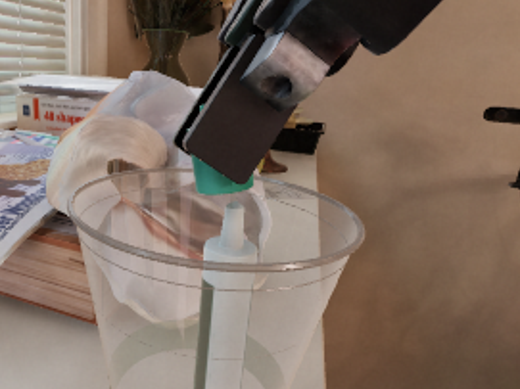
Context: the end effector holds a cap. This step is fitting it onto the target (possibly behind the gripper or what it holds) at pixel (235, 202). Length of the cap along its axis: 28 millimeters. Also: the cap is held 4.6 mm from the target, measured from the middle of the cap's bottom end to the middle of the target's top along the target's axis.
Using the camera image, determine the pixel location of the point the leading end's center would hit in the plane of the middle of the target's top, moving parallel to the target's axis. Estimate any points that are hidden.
[223, 203]

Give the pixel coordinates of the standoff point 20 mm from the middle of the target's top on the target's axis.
[242, 142]

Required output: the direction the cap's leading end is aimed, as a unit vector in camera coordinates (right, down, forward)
[0.13, 0.98, 0.17]

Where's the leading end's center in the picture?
[225, 189]

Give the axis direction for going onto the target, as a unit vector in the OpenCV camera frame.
[-0.07, 0.95, 0.30]

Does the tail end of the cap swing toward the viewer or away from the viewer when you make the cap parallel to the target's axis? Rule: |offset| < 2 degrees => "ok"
toward

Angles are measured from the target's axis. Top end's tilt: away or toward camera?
away

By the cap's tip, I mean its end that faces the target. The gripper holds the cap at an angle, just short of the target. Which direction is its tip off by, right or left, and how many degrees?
Right, 12 degrees

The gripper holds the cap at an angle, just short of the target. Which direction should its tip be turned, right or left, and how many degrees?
Left, 12 degrees
